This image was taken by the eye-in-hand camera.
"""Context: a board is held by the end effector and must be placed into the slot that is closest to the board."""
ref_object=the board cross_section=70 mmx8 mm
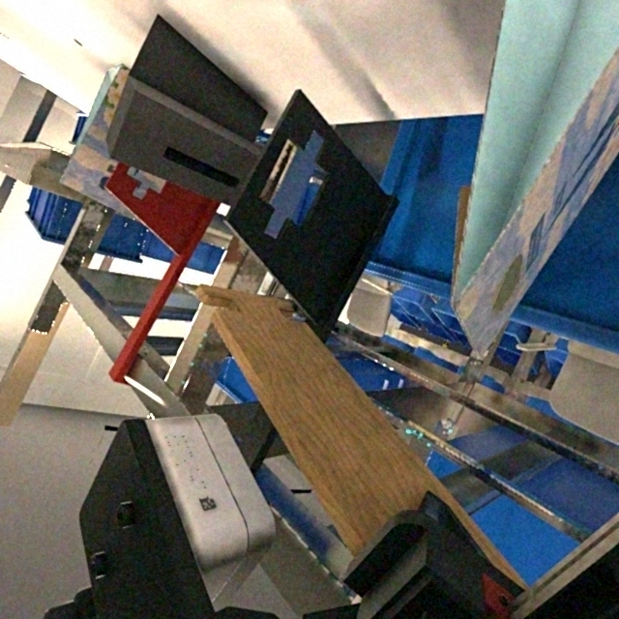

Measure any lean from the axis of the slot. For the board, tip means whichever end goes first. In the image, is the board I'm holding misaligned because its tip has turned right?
No
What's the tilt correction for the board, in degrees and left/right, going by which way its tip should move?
7° right
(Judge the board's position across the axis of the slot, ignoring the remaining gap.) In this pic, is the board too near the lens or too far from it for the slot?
Too far
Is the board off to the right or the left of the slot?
It's off to the left.
